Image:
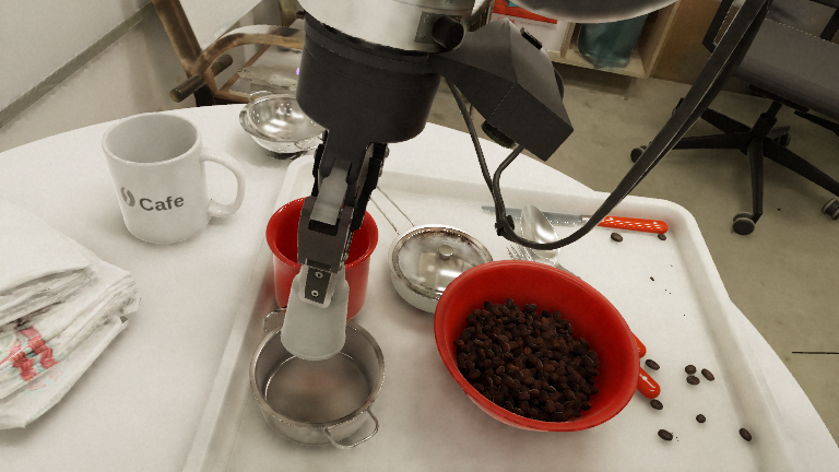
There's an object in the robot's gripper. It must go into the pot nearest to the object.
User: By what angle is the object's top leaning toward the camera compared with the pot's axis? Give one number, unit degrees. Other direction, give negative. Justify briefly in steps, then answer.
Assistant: If it were straight, the object would be seen about 36° from end-on
It's seen about 45° from end-on
Its top leans 45 - 36 = 9° away from the camera, so its lower end points toward the camera
Answer: -9

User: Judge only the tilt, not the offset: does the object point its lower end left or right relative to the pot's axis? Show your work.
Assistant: Lower end at (313, 337)
20 mm back along its center line: (316, 317)
If it were straight, that would be at (313, 320)
The difference has a component of 2.8 px right
At about 1.42 px/mm, that's 2.8 / 1.42 = 2.0 mm
Its top leans asin(2.0 / 20) = 6° that way, so its lower end points left
Answer: Left

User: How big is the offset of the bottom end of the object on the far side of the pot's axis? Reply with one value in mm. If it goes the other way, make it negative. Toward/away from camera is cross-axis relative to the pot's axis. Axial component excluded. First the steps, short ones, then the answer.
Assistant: Lower end at (313, 337), pot at (318, 366)
Gap along the axis ≈ 17.0 mm
Pushed straight in, it lands at (313, 350)
Its miss has a component of 15.9 px away from the camera
Scale that way ≈ 1.13 px/mm
Offset = 15.9 / 1.13 = 14.1 mm
Answer: 14.1

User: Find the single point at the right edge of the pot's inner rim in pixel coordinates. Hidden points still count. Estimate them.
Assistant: (379, 364)

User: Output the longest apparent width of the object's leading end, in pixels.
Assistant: 65 px

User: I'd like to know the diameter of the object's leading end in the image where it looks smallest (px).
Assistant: 46 px

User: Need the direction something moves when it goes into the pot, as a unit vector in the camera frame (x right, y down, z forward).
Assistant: [-0.13, 0.72, 0.68]

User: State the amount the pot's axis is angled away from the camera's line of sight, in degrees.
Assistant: 34°

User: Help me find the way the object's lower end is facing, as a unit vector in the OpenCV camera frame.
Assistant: [-0.21, 0.81, 0.55]

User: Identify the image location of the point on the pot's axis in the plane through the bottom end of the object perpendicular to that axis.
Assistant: (318, 353)

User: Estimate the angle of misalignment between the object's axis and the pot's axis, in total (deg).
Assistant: 10°
